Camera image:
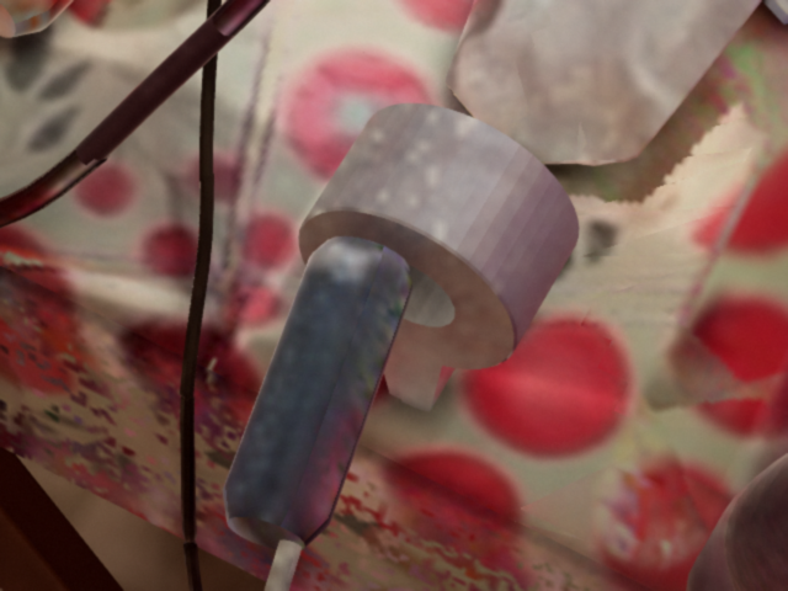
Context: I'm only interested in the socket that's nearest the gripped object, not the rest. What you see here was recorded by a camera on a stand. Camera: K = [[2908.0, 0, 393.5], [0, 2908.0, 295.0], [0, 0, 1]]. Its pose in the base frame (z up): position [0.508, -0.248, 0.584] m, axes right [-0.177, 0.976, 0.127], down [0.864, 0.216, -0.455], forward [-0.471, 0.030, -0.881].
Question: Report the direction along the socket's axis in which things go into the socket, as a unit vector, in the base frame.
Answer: [-0.95, 0.31, 0.00]

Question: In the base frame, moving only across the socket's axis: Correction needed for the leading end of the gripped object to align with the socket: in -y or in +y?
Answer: +y

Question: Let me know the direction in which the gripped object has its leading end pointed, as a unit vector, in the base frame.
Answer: [-0.99, 0.11, 0.10]

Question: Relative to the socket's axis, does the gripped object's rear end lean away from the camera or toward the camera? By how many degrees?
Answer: 4.1 degrees away

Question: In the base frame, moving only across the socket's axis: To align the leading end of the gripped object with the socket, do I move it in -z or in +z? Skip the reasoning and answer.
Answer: -z

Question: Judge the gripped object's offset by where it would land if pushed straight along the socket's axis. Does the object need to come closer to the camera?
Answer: No.

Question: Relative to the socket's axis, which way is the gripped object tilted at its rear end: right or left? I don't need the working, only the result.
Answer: Right

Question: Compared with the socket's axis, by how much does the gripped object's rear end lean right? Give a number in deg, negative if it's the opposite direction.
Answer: 12.1
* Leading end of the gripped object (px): [368, 253]
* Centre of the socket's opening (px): [405, 291]
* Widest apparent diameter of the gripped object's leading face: 91 px
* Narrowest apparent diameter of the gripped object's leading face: 35 px
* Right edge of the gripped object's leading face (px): [411, 269]
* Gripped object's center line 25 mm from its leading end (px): [331, 362]
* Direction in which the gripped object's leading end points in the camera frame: [0.29, -0.88, 0.38]
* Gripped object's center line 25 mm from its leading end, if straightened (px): [310, 347]
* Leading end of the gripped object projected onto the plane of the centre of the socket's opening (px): [380, 235]
